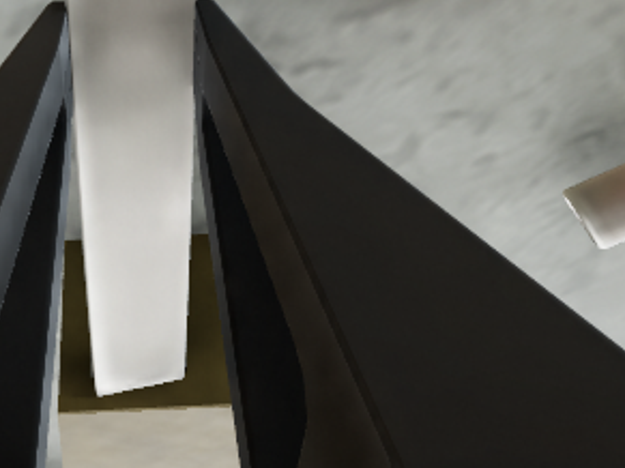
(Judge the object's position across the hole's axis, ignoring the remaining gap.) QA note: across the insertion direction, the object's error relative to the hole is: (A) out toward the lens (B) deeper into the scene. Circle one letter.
A
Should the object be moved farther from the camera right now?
Yes
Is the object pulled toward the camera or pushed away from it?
pulled
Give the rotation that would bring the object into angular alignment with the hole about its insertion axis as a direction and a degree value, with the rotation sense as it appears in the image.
clockwise 8 deg
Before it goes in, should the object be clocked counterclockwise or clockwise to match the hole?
clockwise
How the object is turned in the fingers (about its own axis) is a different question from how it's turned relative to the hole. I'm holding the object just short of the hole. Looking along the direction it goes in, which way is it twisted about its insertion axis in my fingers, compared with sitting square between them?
Counterclockwise
